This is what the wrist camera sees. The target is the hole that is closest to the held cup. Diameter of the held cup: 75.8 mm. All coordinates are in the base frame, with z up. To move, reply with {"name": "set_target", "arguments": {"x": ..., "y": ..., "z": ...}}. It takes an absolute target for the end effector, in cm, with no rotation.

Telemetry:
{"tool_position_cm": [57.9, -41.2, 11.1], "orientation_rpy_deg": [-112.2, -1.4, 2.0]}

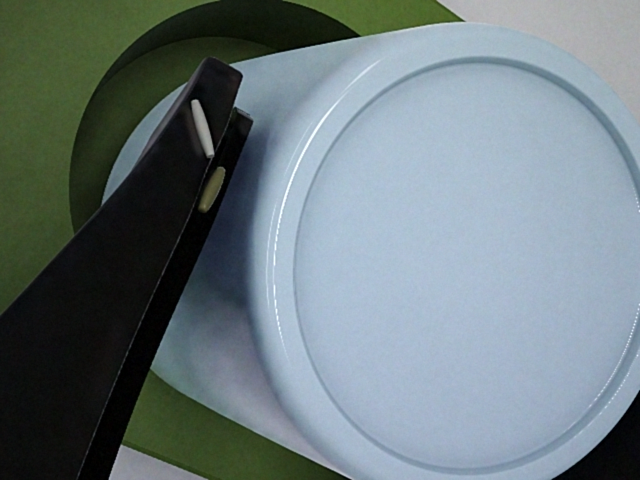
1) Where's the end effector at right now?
[57.9, -41.2, 11.1]
